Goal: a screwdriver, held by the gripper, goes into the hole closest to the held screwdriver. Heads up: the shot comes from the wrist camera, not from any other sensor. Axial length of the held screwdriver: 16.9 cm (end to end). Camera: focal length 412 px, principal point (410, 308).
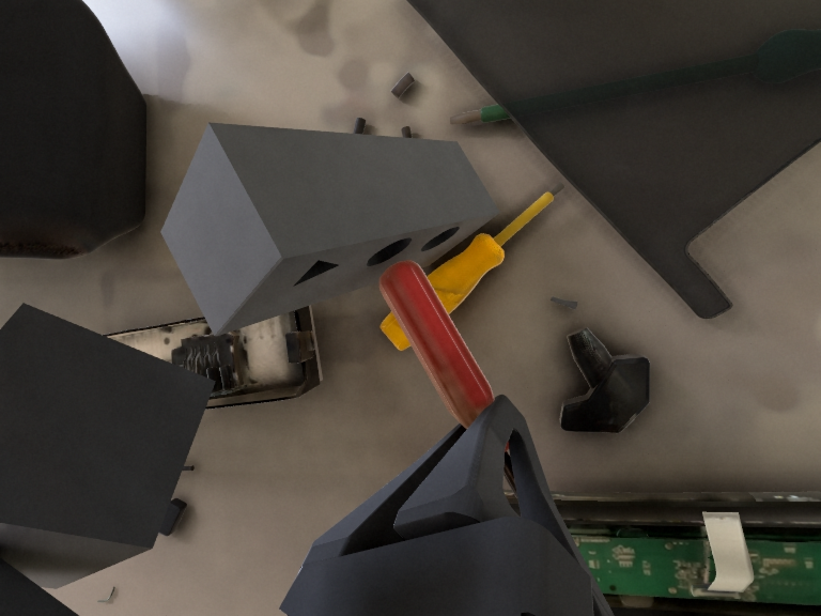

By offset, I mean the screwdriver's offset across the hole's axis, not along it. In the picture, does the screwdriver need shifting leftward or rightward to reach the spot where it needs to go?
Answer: It needs shifting rightward.

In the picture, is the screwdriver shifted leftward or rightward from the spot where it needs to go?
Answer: It's shifted leftward.

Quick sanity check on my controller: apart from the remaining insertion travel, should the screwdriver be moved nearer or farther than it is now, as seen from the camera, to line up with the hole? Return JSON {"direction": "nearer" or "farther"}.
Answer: {"direction": "nearer"}
